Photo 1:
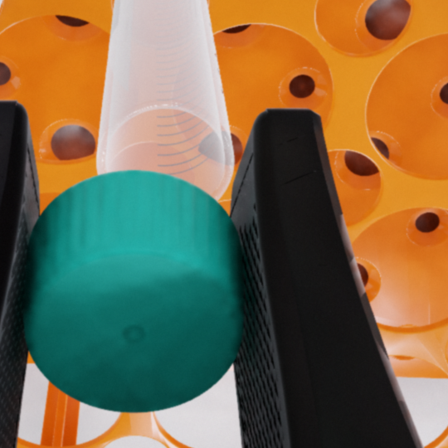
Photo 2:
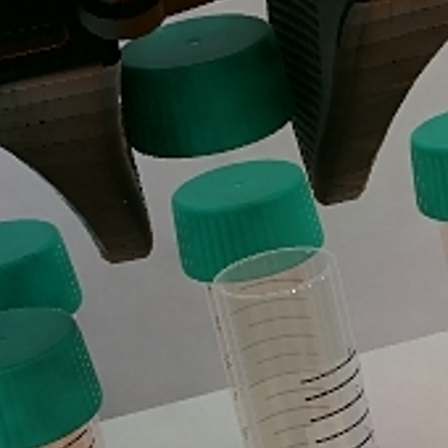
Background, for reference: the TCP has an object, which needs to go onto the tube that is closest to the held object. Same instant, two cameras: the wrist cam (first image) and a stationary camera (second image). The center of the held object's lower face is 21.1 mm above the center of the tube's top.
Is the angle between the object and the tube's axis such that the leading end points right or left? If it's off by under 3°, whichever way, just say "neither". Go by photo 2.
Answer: neither

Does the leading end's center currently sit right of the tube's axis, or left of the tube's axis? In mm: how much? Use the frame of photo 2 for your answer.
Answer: left, 3.4 mm

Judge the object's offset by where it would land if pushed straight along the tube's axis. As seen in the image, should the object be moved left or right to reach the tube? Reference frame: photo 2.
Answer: Right

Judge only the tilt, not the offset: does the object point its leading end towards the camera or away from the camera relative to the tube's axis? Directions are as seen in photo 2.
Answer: away

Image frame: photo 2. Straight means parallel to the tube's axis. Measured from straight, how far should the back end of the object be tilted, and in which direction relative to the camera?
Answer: 3°, away from the camera
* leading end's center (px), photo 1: [134, 259]
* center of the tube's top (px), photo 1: [165, 163]
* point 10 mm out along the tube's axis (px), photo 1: [166, 206]
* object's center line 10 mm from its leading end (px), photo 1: [133, 326]
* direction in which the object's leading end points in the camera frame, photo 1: [0.00, -0.48, 0.88]
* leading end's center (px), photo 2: [212, 124]
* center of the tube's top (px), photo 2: [274, 272]
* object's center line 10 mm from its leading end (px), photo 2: [195, 49]
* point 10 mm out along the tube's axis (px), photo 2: [257, 200]
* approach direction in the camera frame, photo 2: [0.17, 0.90, 0.40]
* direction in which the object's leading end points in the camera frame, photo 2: [0.15, 0.88, 0.45]
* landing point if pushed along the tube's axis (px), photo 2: [248, 277]
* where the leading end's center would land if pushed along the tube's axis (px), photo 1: [137, 159]
